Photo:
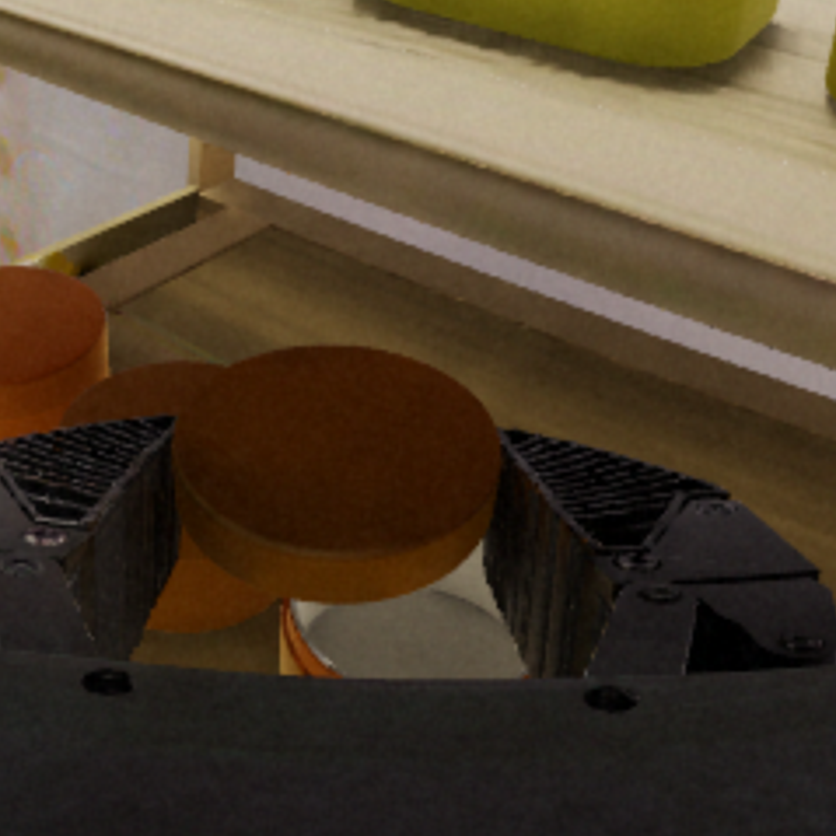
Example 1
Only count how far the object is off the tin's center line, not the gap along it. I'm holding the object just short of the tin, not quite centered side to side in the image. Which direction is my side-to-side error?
Leftward.

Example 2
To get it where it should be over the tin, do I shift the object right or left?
right
